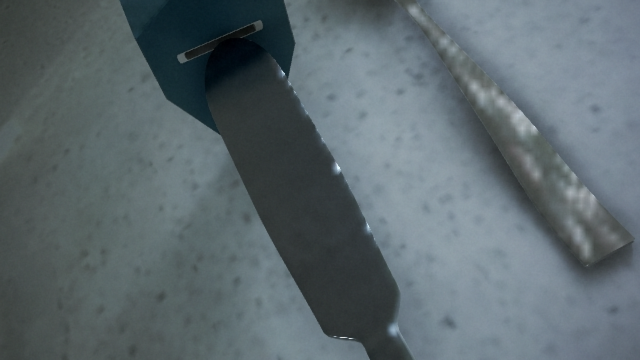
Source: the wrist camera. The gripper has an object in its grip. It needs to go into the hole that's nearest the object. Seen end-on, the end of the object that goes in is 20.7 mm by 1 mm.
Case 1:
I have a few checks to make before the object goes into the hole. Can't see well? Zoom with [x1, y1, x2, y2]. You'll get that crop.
[110, 0, 380, 270]
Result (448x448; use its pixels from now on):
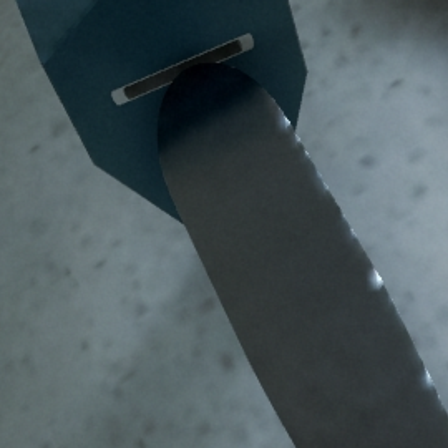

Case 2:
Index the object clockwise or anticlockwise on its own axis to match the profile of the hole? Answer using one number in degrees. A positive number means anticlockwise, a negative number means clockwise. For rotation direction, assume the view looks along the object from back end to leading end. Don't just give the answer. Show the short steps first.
Across its leading end, its midline runs from (164, 86) to (202, 58)
Matched to the hole, that would run from (161, 81) to (205, 63)
So it's rolled about 17° anticlockwise
Answer: -17

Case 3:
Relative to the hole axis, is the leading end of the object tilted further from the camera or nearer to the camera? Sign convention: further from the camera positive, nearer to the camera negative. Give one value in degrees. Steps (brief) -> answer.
If it were straight, the object would be seen about 39° from end-on
It's seen about 43° from end-on
Its back end leans 43 - 39 = 4° further from the camera, so its leading end points nearer to the camera
Answer: -4

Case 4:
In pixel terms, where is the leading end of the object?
(183, 72)

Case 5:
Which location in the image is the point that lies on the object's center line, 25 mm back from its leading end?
(233, 168)

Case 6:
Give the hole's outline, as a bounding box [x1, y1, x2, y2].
[122, 38, 243, 100]

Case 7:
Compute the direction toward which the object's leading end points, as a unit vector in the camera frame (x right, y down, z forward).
[-0.41, -0.74, 0.54]

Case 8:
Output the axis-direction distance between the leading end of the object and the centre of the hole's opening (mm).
1.0

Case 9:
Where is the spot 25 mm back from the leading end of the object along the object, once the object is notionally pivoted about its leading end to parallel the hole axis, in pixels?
(230, 160)

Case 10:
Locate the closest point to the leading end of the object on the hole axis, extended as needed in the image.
(185, 72)

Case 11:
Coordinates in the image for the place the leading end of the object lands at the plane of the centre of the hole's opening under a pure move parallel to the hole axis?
(182, 69)
